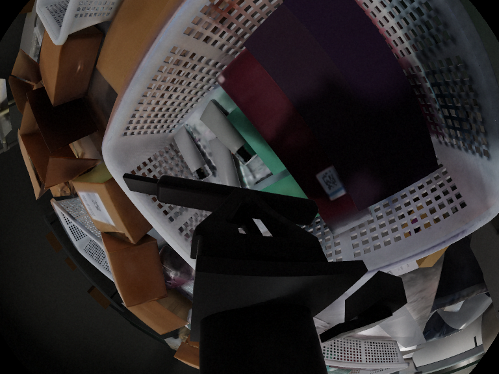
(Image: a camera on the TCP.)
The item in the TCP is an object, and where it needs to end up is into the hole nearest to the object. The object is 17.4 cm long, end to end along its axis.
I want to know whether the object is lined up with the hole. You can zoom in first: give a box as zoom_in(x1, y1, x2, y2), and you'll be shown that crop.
zoom_in(220, 110, 460, 350)
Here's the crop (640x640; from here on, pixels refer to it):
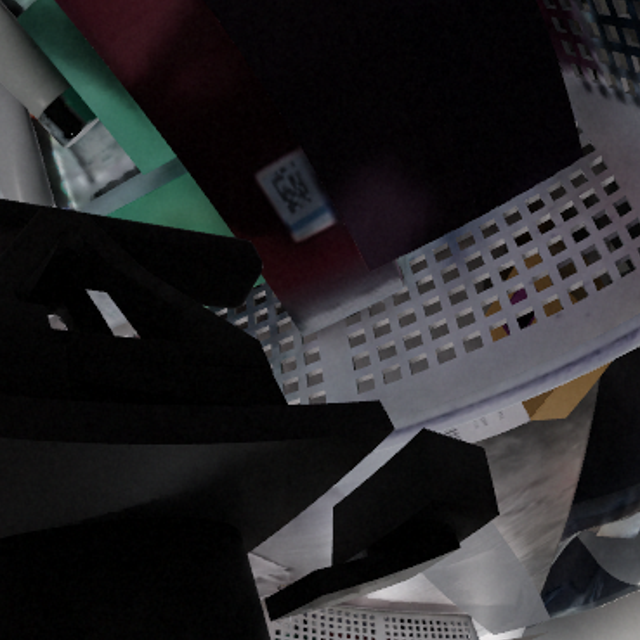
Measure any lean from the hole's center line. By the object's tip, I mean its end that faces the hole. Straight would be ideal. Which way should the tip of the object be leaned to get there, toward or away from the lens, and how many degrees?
Toward the lens, 15°
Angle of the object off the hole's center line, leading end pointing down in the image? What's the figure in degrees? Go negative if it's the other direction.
0
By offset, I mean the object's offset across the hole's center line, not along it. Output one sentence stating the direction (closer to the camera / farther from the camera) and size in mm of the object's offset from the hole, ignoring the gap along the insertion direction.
The object is 11.9 mm closer to the camera.
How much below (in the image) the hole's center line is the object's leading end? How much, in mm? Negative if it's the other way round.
0.1
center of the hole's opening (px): [521, 310]
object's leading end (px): [249, 276]
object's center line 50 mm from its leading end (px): [120, 256]
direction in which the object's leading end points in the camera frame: [0.96, 0.17, 0.23]
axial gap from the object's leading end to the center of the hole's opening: 154.1 mm
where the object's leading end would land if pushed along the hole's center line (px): [537, 312]
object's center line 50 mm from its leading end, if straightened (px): [113, 255]
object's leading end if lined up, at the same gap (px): [240, 274]
